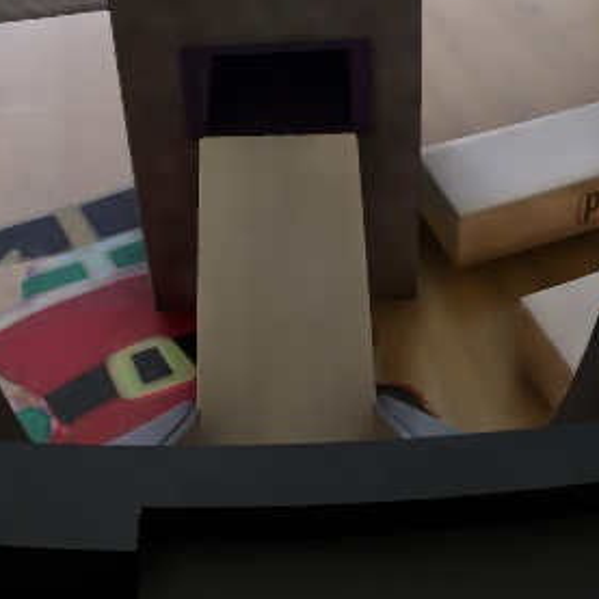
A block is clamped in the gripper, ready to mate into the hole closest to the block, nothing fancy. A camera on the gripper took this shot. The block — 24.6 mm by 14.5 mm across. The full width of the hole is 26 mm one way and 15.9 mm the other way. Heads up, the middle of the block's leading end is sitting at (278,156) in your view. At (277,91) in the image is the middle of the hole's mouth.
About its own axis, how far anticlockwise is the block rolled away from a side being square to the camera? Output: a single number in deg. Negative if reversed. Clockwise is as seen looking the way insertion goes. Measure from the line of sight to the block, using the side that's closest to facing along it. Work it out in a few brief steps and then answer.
Across its leading end, its midline runs from (202,158) to (354,154)
Square to the camera, that would run from (202,158) to (354,153)
So it's rolled about 1° clockwise
Answer: -1
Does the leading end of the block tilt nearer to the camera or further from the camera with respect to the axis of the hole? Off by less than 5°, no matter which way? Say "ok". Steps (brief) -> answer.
If it were straight, the block would be seen about 36° from end-on
It's seen about 60° from end-on
Its tail end leans 60 - 36 = 24° further from the camera, so its leading end points nearer to the camera
Answer: Nearer
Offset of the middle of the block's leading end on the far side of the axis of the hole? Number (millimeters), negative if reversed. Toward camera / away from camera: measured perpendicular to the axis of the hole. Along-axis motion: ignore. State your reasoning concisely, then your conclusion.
Leading end at (278,156), hole at (277,91)
Gap along the axis ≈ 15.6 mm
Pushed straight in, it lands at (277,103)
Its miss has a component of 11.3 px further from the camera
Scale that way ≈ 4.83 px/mm
Offset = 11.3 / 4.83 = 2.3 mm
Answer: +2.3
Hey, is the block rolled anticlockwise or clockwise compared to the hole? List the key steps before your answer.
Across its leading end, its midline runs from (202,158) to (354,154)
Matched to the hole, that would run from (202,159) to (354,152)
So it's rolled about 2° clockwise
Answer: Clockwise
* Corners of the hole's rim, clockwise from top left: (197,56), (352,48), (353,125), (205,132)
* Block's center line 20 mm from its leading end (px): (281,269)
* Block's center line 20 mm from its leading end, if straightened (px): (279,236)
